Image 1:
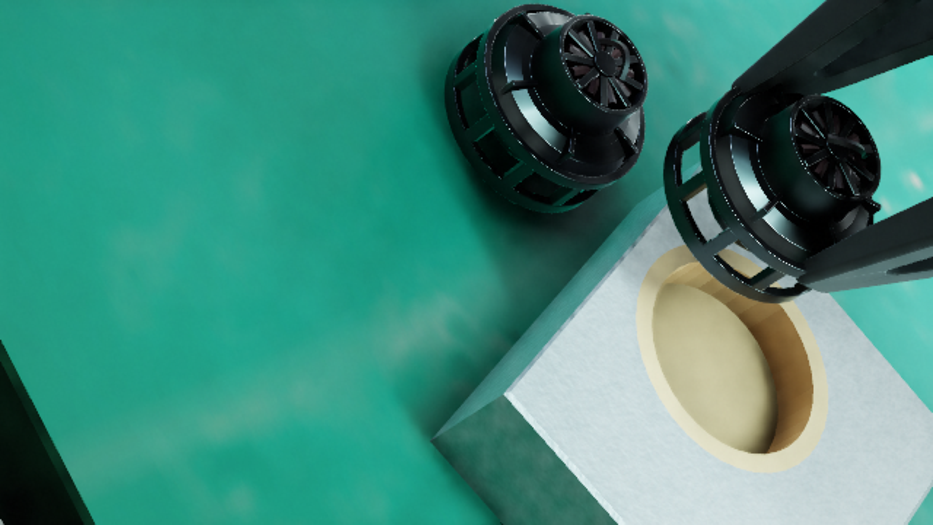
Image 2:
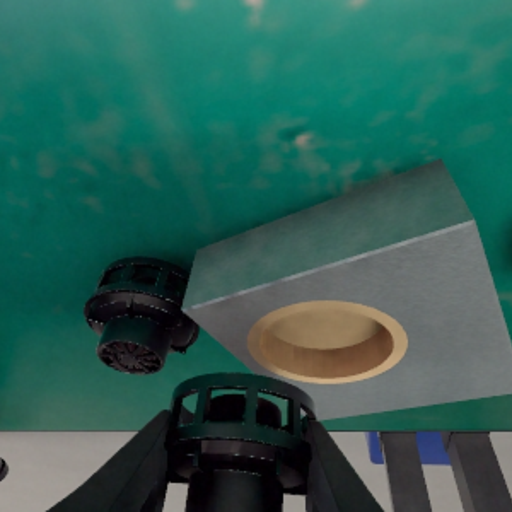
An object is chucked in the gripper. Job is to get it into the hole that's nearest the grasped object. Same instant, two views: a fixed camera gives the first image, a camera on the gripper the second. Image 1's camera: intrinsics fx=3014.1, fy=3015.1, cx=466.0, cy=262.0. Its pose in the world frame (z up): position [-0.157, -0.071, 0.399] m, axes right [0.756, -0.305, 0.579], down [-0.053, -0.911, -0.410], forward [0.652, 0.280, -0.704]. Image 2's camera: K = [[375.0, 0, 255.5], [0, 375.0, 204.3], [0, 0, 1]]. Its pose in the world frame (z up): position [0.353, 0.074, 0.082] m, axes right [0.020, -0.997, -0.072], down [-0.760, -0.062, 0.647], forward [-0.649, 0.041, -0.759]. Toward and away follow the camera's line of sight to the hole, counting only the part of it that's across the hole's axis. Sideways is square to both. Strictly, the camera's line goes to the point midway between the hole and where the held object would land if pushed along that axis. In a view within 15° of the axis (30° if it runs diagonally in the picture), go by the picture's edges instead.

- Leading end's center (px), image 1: [744, 209]
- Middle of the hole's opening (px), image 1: [734, 356]
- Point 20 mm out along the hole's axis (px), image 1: [804, 314]
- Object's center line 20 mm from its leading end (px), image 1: [814, 162]
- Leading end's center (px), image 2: [243, 404]
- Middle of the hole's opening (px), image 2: [325, 347]
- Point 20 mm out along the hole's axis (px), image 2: [330, 420]
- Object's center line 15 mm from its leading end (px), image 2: [237, 471]
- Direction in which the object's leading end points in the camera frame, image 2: [0.07, -0.66, 0.75]
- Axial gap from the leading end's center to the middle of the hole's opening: 17.1 mm
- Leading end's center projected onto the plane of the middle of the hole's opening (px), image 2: [249, 345]
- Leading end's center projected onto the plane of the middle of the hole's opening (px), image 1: [686, 247]
